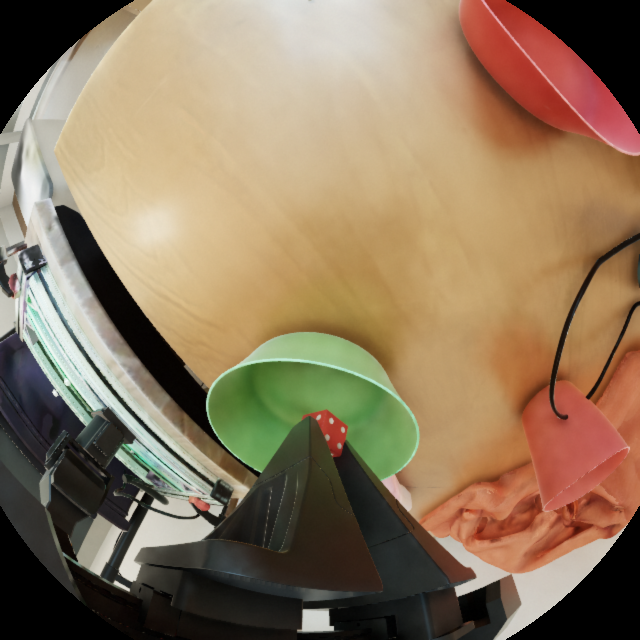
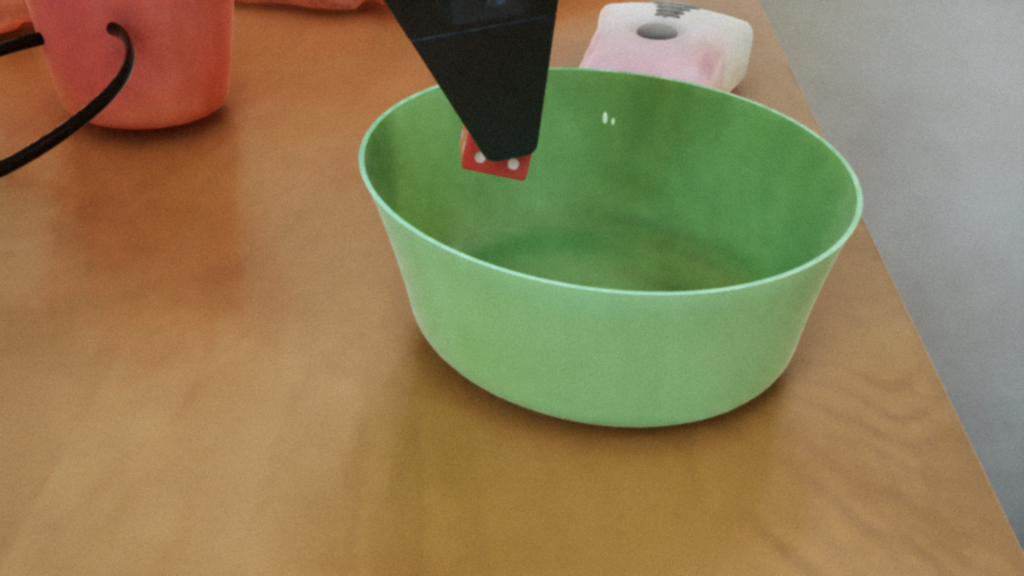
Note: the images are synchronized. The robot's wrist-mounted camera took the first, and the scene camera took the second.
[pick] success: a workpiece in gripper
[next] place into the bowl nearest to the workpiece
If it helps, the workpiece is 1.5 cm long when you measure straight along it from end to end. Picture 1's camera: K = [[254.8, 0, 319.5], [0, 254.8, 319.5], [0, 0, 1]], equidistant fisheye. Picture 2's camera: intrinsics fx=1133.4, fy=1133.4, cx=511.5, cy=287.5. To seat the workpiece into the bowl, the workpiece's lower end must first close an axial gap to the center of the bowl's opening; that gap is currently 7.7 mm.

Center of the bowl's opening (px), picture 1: (307, 444)
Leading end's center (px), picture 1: (325, 420)
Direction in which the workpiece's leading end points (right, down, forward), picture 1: [0.26, -0.60, 0.76]
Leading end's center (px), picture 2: (491, 162)
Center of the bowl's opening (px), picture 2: (608, 161)
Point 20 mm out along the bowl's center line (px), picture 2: (617, 83)
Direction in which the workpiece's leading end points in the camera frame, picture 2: [-0.24, 0.86, 0.46]
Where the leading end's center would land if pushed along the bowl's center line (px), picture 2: (489, 193)
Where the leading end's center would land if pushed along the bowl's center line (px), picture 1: (328, 407)
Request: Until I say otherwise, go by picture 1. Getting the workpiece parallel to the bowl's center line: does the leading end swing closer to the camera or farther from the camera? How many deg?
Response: Farther, 10°
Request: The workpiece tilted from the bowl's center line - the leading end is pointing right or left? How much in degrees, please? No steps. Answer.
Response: Right, 5°
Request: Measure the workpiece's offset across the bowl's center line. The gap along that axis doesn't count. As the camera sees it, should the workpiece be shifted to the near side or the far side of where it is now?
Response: the far side
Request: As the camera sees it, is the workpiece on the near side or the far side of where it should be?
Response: the near side
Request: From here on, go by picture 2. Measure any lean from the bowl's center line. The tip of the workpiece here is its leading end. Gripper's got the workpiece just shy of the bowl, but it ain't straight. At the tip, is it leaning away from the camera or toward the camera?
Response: Toward
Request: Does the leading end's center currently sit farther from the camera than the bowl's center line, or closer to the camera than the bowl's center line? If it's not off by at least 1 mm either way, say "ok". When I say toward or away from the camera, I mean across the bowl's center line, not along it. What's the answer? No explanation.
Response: Closer
